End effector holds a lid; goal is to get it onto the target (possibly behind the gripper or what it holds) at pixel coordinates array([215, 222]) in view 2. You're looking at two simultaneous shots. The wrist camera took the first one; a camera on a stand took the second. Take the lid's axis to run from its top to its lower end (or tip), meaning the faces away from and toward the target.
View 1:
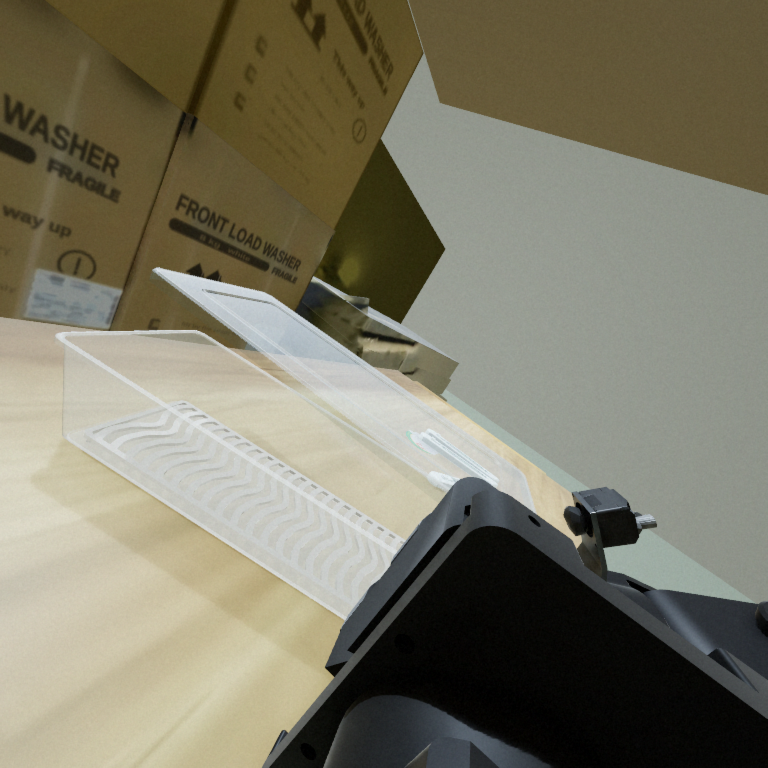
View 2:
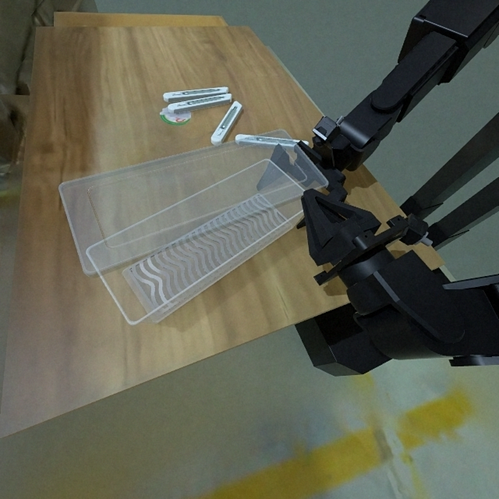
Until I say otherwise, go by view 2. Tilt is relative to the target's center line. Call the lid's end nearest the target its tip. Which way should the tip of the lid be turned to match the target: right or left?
Right
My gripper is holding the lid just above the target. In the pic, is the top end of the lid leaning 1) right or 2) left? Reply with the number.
1
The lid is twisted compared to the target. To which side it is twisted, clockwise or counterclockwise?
Clockwise
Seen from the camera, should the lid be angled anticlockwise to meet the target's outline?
Yes
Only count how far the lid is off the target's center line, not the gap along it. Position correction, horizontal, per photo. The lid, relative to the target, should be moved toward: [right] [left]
Right
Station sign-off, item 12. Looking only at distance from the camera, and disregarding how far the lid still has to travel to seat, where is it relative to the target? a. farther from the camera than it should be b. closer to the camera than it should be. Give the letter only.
a
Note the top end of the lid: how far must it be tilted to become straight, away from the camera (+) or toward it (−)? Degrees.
2.2°
